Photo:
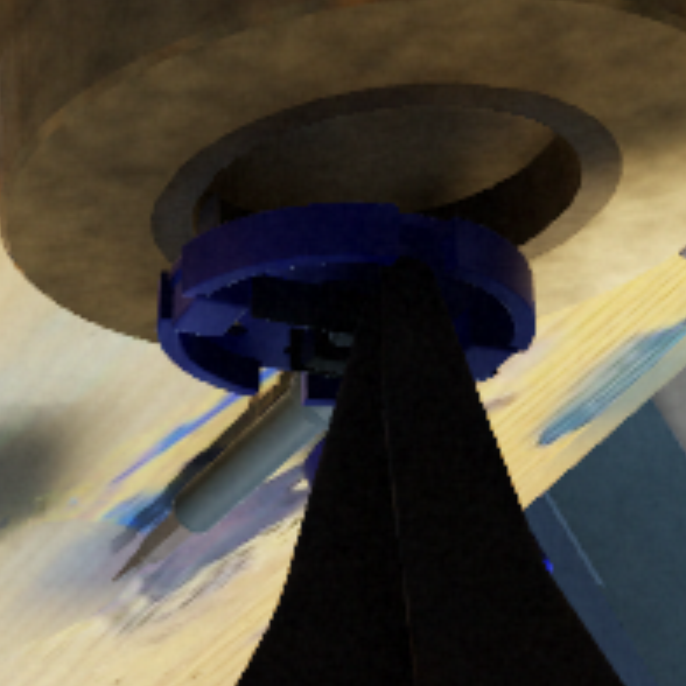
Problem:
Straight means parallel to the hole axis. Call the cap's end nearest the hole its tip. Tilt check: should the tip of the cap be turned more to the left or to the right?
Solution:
left
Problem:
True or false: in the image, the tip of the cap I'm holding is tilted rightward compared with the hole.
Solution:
True
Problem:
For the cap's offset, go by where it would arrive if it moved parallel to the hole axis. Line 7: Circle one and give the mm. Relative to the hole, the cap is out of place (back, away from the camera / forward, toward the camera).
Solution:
Forward, toward the camera, 3.0 mm
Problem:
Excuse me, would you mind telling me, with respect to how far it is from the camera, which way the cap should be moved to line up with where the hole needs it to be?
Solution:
Farther from the camera
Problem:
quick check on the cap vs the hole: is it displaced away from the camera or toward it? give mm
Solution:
toward the camera, 3.0 mm
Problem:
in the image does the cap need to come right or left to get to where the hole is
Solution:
right
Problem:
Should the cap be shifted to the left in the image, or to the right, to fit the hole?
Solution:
It should be shifted to the right.
